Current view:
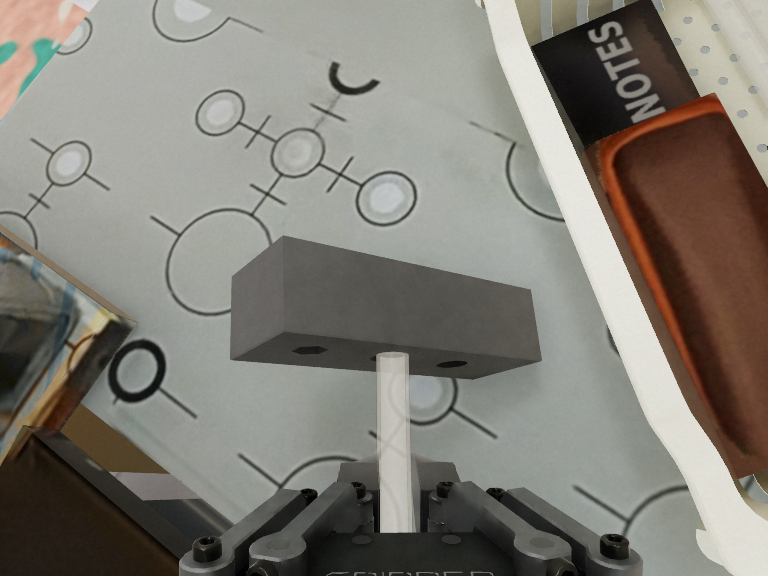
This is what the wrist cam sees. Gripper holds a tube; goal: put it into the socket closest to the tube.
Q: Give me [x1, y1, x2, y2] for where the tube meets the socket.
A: [270, 300, 450, 480]
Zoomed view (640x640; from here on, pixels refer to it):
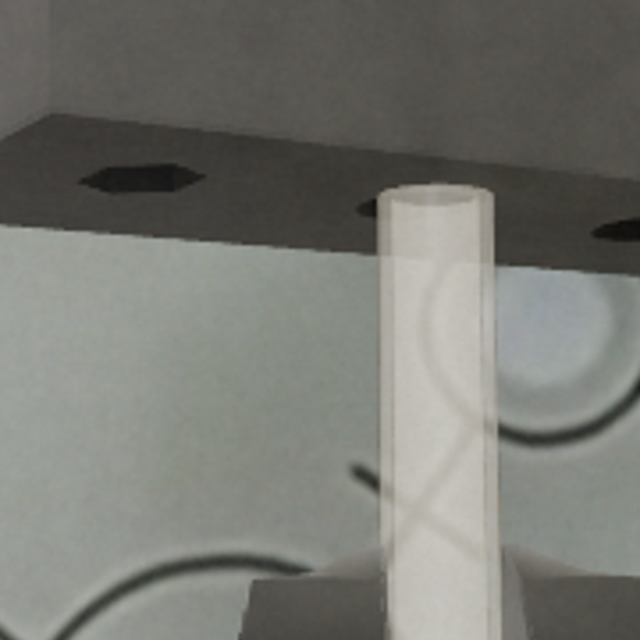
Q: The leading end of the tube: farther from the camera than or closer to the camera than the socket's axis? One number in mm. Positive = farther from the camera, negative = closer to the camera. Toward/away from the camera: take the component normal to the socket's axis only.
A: -6.5
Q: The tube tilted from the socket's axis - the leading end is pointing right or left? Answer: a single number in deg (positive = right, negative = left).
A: 3.3
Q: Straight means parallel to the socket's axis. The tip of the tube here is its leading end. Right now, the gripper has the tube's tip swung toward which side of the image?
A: Right
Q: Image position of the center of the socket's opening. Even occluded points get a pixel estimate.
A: x=415, y=206
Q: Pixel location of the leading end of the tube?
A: x=435, y=196
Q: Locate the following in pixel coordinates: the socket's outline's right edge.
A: x=476, y=202
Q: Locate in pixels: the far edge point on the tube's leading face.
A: x=435, y=208
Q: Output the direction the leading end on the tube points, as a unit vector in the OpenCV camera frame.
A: [-0.01, -0.95, 0.32]
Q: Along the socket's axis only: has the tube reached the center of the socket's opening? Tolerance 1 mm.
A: yes
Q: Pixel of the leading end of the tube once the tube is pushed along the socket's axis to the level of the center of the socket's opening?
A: x=434, y=192
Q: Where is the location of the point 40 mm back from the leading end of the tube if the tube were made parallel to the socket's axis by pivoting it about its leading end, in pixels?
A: x=461, y=566
